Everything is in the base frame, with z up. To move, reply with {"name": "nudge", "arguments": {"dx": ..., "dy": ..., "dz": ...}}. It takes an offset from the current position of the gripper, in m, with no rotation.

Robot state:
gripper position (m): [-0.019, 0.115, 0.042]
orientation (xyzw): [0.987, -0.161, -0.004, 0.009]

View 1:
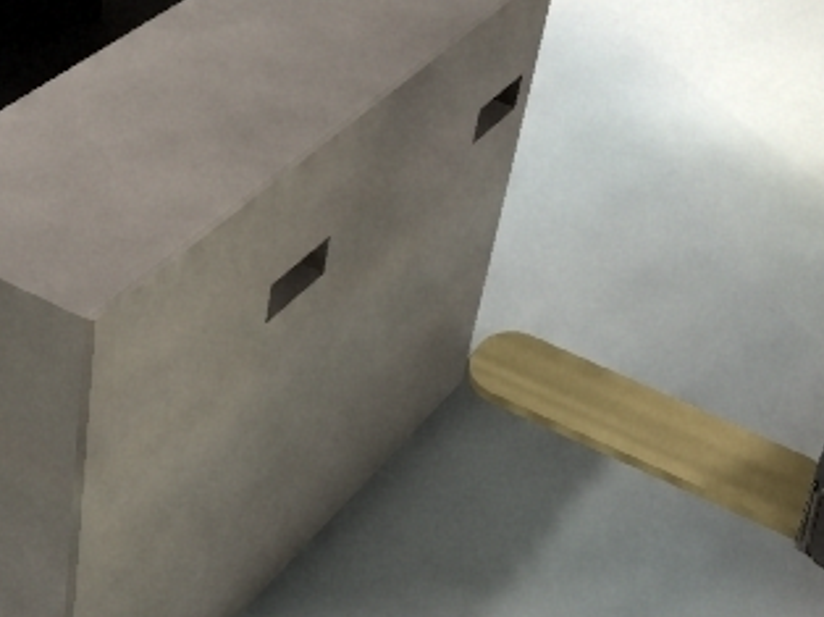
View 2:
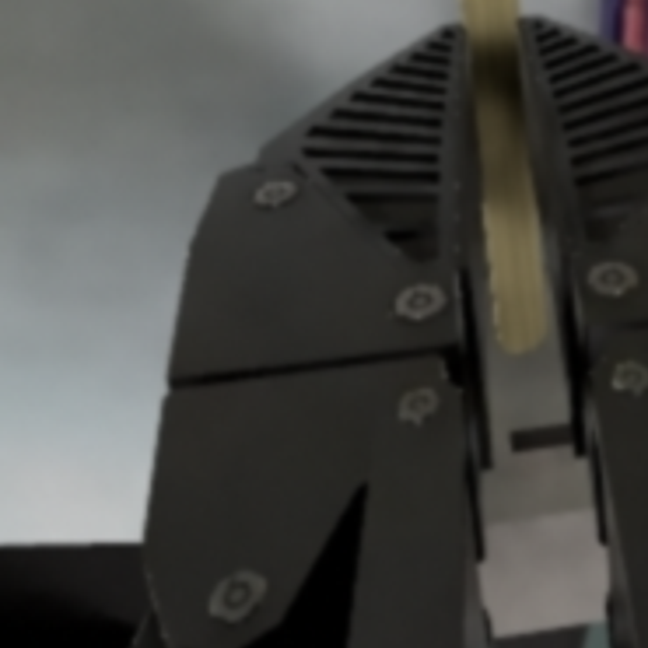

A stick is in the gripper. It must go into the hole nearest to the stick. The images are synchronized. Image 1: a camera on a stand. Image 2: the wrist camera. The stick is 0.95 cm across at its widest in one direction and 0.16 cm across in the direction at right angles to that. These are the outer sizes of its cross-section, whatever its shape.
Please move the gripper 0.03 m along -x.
{"name": "nudge", "arguments": {"dx": -0.030, "dy": 0.000, "dz": 0.000}}
